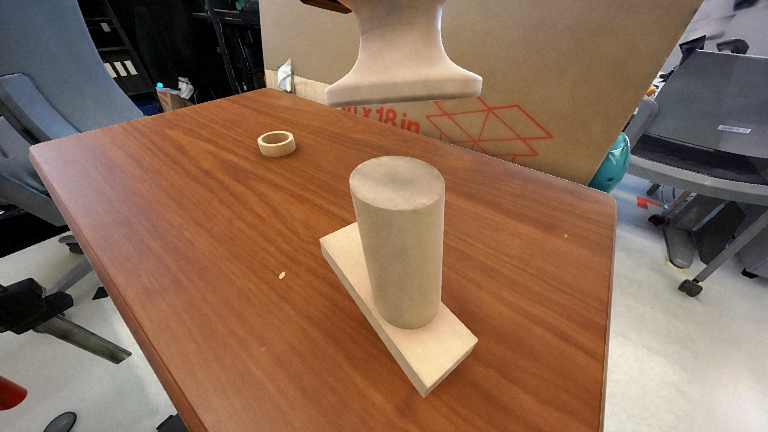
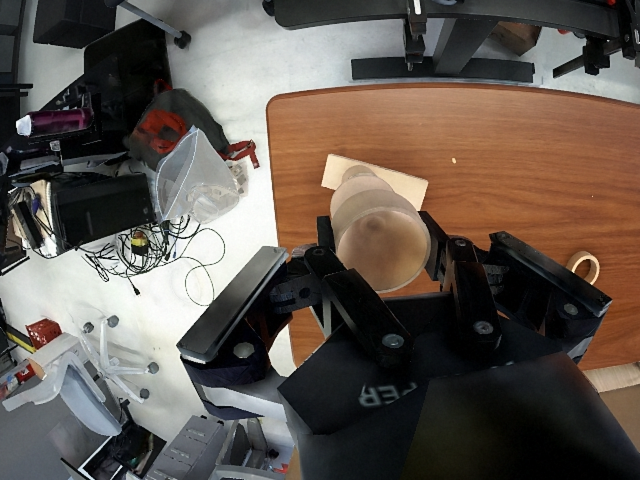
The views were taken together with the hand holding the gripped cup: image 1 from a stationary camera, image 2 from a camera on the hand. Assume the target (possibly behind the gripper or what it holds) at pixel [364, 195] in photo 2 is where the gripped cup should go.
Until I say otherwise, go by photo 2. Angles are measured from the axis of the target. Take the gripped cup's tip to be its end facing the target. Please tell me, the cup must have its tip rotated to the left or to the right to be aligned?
To the right.

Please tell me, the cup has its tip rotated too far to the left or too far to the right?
Too far to the left.

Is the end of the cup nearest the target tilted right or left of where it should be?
left

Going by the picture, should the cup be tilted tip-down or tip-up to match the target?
tip-down

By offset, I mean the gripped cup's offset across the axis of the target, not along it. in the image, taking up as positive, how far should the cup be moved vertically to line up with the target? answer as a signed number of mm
+3 mm

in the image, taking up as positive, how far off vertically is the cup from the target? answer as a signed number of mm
-3 mm

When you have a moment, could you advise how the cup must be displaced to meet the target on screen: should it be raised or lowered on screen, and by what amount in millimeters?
Raised, 3 mm

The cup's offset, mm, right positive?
2 mm

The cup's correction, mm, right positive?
-2 mm
